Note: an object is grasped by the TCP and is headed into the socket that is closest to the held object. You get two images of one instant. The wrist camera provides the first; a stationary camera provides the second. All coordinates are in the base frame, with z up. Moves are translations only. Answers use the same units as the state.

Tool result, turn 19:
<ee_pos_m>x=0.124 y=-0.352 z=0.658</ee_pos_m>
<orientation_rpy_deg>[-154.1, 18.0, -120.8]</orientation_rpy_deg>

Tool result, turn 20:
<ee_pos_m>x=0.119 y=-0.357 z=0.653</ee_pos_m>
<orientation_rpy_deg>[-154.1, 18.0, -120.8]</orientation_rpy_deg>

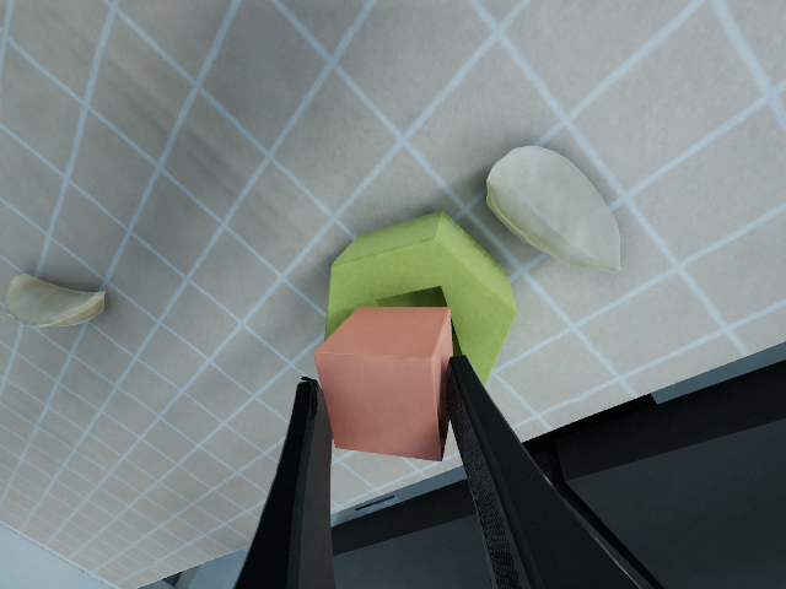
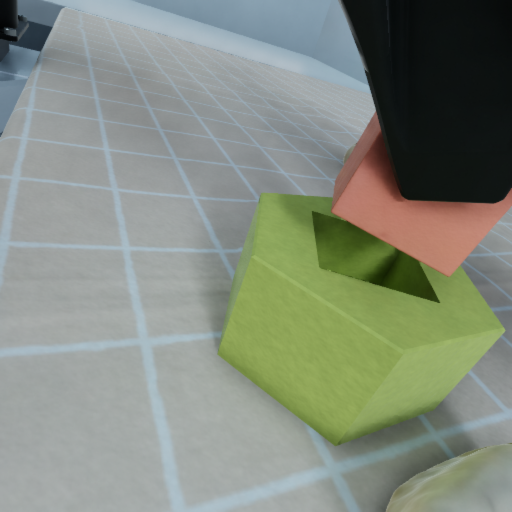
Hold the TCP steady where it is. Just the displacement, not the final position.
x=0.000 y=0.000 z=0.000

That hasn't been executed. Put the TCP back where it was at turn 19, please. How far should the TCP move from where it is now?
x=0.005 y=0.005 z=0.005

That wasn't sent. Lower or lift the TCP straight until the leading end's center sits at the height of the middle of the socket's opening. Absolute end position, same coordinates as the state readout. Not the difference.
x=0.119 y=-0.357 z=0.643
